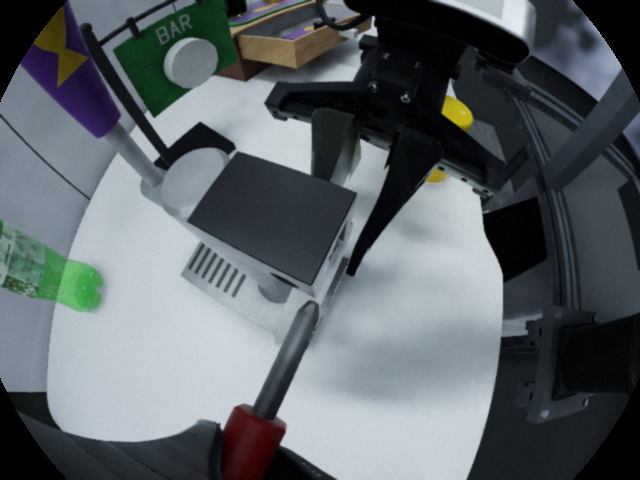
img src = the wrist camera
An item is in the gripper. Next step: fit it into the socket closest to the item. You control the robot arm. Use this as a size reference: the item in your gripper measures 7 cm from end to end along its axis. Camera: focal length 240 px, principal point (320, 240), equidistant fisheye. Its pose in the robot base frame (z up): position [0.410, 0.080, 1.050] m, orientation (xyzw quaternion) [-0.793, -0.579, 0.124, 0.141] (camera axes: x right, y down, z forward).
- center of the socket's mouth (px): (285, 279)
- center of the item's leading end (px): (314, 302)
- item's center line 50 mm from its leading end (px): (240, 461)
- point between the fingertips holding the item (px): (233, 456)
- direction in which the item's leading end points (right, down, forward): [0.37, -0.78, 0.50]
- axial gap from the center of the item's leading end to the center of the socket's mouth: 1.7 mm
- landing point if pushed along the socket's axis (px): (316, 296)
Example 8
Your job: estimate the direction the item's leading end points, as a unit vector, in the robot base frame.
[-0.76, 0.62, -0.19]
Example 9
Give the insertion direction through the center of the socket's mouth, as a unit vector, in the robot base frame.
[-0.73, 0.68, 0.00]
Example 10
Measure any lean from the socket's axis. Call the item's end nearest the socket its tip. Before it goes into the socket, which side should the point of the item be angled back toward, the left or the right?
It should be angled back toward the right.
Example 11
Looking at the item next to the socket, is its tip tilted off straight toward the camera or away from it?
Its tip is tilted off away from the camera.
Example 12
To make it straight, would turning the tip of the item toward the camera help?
Yes
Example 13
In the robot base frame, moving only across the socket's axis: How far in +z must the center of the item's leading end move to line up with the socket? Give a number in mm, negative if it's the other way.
4.5
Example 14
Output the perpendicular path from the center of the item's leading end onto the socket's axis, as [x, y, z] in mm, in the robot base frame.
[-6.3, -6.7, 4.5]
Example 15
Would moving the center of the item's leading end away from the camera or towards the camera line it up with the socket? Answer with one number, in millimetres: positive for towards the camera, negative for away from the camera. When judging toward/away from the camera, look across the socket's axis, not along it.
2.9
